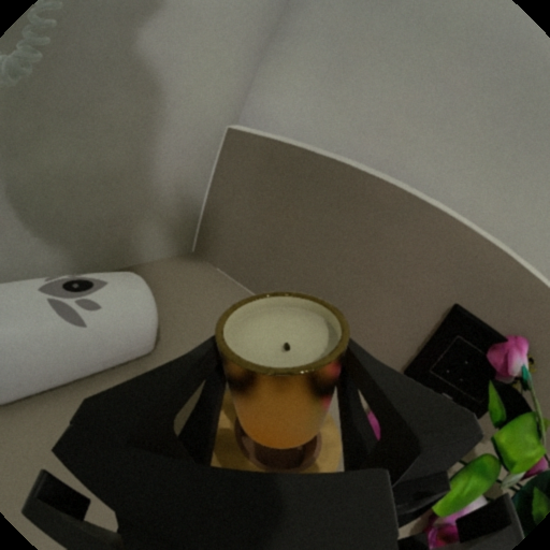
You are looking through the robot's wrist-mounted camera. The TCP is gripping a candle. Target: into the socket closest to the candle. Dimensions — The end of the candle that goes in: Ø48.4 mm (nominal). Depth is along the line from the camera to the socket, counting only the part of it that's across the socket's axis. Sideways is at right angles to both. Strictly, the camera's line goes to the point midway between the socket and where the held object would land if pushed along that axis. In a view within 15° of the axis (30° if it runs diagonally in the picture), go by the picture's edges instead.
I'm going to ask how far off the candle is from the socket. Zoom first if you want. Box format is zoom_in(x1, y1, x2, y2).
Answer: zoom_in(120, 270, 400, 550)
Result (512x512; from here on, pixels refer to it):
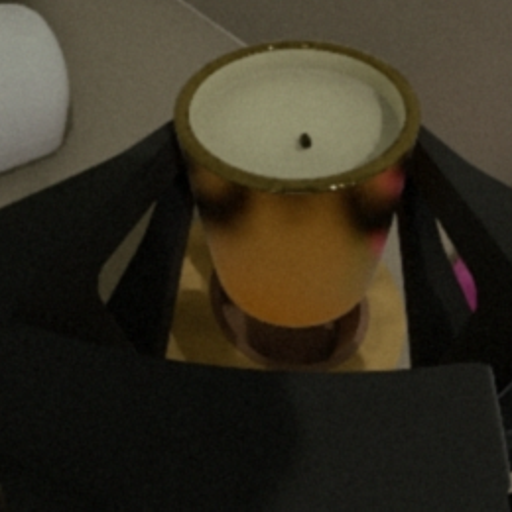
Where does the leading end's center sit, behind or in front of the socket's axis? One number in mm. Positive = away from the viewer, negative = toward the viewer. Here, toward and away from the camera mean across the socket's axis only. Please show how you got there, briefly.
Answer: Leading end at x=296, y=261, socket at x=293, y=298
Gap along the axis ≈ 24.5 mm
Pushed straight in, it lands at x=271, y=295
Its miss has a component of 10.5 px toward the viewer
Scale that way ≈ 2.41 px/mm
Offset = 10.5 / 2.41 = 4.4 mm
Answer: -4.4
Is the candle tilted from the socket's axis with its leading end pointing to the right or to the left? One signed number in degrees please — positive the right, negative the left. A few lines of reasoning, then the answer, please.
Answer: Leading end at x=296, y=261
50 mm back along its center line: x=297, y=142
If it were straight, that would be at x=372, y=153
The difference has a component of 66.4 px to the left
At about 4.32 px/mm, that's 66.4 / 4.32 = 15.4 mm
Its tail end leans asin(15.4 / 50) = 18° that way, so its leading end points to the right
Answer: +18
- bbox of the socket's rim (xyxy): [220, 238, 360, 364]
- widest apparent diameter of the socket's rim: 146 px
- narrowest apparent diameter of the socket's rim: 120 px
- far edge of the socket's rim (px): x=327, y=254
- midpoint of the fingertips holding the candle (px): x=297, y=132
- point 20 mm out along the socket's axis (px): x=315, y=272
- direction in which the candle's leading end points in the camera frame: [0.02, 0.90, 0.43]
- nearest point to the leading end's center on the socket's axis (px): x=321, y=265
